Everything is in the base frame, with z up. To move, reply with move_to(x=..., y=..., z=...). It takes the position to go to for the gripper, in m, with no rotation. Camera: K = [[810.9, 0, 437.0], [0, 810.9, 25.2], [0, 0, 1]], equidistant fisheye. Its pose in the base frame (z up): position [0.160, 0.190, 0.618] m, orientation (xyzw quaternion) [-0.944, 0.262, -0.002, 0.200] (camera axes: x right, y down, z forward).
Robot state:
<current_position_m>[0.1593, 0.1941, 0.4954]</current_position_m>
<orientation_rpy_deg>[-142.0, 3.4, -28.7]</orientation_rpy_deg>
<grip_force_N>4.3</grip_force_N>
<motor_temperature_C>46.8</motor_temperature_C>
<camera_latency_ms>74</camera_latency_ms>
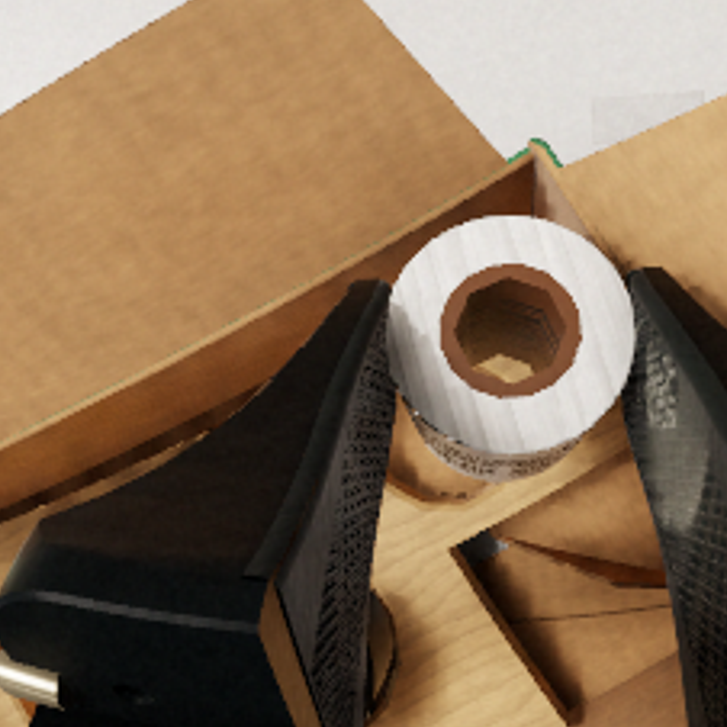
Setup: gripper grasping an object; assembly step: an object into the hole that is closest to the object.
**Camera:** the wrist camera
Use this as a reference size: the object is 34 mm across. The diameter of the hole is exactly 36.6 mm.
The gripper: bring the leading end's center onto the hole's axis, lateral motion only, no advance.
move_to(x=0.1406, y=0.1912, z=0.4954)
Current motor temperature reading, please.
46.8 C
